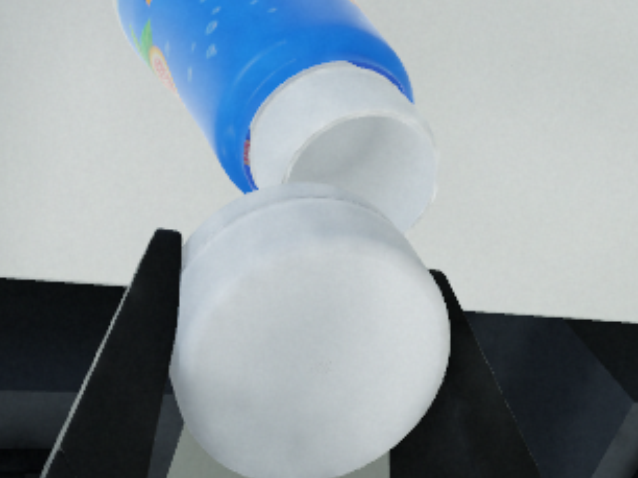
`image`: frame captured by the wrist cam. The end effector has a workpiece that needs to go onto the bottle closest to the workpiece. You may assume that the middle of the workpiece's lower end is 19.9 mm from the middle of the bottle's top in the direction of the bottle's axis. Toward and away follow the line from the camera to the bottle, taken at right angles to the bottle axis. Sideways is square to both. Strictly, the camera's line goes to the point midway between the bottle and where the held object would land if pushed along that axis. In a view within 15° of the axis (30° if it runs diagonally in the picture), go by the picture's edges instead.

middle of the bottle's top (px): [360, 186]
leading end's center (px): [289, 298]
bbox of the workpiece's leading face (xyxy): [160, 179, 407, 407]
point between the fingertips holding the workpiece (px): [284, 259]
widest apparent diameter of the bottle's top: 176 px
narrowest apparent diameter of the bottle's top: 139 px
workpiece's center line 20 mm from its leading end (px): [321, 368]
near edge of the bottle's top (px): [327, 118]
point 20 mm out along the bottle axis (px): [402, 247]
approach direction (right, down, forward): [-0.31, -0.44, 0.85]
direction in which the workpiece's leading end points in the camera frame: [-0.27, -0.29, 0.92]
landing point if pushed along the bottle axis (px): [259, 230]
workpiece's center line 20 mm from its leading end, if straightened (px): [327, 387]
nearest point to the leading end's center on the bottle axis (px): [402, 247]
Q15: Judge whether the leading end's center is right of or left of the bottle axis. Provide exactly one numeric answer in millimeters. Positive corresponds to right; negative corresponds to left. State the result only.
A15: -20.0
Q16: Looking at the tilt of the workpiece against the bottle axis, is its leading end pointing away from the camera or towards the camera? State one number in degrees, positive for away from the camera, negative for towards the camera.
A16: 10
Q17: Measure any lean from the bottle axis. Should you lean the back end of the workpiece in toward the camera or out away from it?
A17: away
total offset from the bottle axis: 20.2 mm
